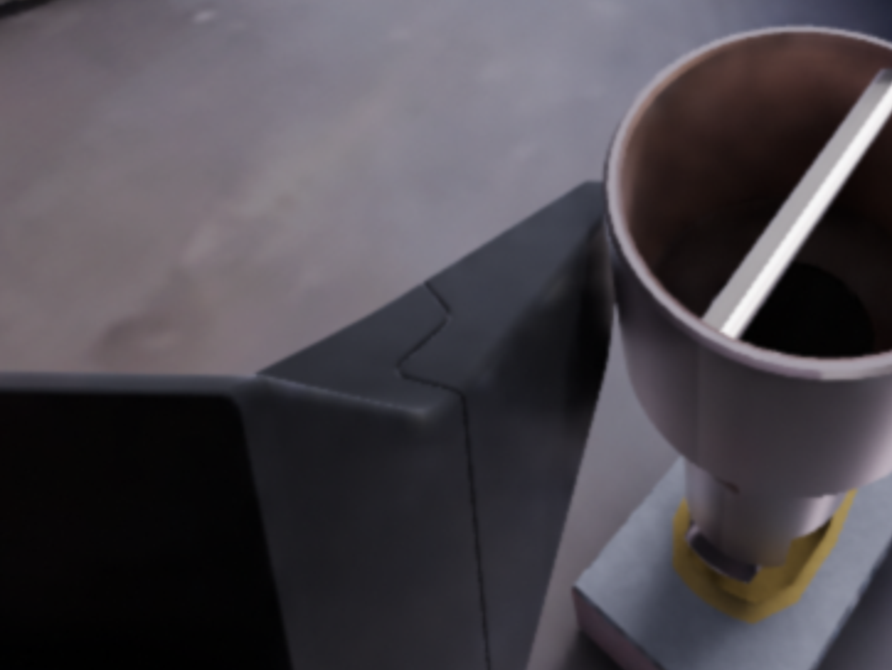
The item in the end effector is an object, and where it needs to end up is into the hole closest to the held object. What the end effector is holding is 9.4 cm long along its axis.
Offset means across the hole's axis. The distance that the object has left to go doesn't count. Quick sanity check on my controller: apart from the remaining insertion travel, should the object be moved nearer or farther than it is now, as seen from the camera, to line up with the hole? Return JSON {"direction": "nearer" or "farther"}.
{"direction": "nearer"}
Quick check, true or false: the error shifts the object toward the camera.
False
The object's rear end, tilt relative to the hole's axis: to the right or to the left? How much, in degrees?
Left, 1°
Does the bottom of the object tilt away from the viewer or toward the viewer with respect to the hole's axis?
Away
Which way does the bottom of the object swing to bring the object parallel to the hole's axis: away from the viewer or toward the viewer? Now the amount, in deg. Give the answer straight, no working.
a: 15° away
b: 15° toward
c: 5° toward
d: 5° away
c
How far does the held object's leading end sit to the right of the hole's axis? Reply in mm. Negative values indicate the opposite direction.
-1.6
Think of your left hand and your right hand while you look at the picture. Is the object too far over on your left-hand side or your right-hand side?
It's too far over on the left-hand side.
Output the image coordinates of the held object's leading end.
(763, 483)
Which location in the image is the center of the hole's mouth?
(769, 498)
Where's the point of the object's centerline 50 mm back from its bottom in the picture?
(783, 363)
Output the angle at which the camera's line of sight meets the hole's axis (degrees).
22°
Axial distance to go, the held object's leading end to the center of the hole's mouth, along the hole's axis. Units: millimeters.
3.8 mm
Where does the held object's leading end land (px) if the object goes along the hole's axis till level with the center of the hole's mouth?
(761, 491)
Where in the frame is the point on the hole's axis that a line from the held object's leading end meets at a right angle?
(771, 489)
